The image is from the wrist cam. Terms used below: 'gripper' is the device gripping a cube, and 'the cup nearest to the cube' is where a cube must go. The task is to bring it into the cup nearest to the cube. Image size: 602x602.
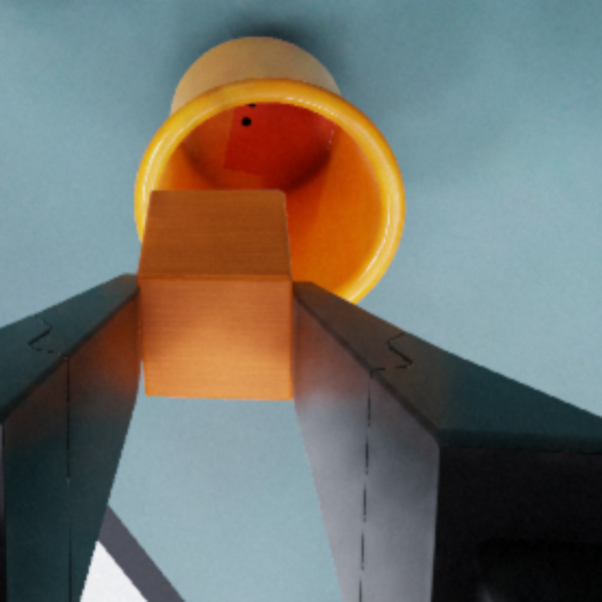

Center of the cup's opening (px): (268, 211)
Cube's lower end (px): (219, 244)
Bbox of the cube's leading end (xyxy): [150, 187, 286, 298]
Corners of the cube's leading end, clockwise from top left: (150, 187), (284, 188), (286, 298), (157, 297)
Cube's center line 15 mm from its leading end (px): (217, 298)
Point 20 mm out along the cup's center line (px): (275, 259)
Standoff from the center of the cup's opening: 22.8 mm
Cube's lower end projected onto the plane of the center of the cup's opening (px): (218, 191)

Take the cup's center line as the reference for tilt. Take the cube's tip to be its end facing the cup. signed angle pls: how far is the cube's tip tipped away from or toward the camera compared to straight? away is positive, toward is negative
-8°

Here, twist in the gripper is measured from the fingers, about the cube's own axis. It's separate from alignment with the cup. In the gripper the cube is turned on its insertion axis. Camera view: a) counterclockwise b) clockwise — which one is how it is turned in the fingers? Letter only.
a

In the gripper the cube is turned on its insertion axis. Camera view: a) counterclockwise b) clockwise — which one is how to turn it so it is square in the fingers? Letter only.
b

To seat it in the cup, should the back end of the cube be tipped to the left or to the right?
right

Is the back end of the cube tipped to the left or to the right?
left

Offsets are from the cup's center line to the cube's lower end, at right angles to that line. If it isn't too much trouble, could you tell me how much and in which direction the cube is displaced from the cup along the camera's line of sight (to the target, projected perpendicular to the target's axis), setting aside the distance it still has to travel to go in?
5.3 mm toward the camera

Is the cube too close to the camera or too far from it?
Too close
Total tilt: 8°
